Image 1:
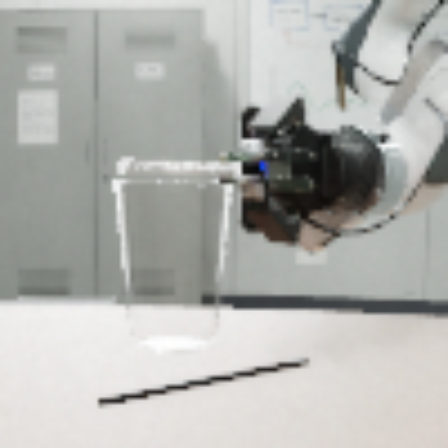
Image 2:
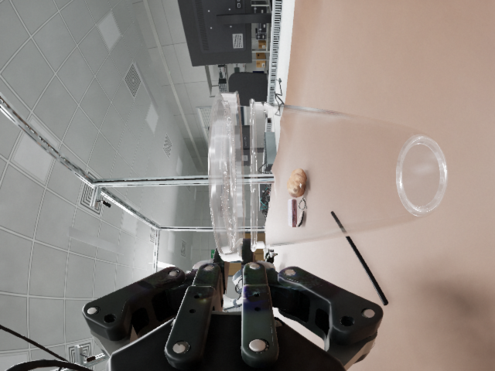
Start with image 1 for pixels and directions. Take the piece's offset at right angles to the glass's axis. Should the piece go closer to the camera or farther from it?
Closer

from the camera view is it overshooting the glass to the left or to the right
to the right

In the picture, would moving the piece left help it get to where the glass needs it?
Yes

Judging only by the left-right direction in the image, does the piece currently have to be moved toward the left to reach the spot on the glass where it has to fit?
Yes
